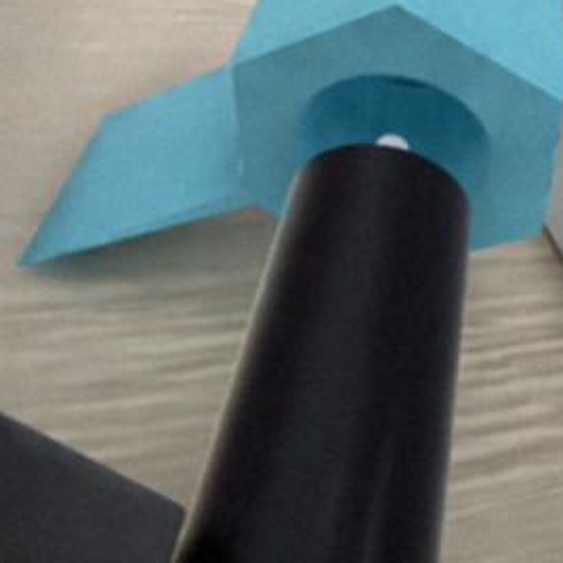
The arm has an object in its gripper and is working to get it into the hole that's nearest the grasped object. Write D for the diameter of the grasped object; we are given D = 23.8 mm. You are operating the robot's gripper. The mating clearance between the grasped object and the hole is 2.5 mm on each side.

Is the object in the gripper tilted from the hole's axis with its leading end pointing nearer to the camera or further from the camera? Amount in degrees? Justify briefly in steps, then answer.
If it were straight, the object would be seen about 44° from end-on
It's seen about 45° from end-on
Its back end leans 45 - 44 = 1° further from the camera, so its leading end points nearer to the camera
=> nearer, 1°

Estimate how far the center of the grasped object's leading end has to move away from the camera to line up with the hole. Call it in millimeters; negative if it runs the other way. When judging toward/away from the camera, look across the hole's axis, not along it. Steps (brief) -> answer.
Leading end at (392, 146), hole at (391, 153)
Gap along the axis ≈ 1.1 mm
Pushed straight in, it lands at (393, 141)
Its miss has a component of 12.7 px nearer to the camera
Scale that way ≈ 5.14 px/mm
Offset = 12.7 / 5.14 = 2.5 mm
=> 2.5

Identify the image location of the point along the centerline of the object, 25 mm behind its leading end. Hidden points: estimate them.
(363, 294)

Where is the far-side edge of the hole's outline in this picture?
(378, 220)

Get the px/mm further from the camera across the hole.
5.1

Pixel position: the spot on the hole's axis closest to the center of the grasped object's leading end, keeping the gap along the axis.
(390, 159)
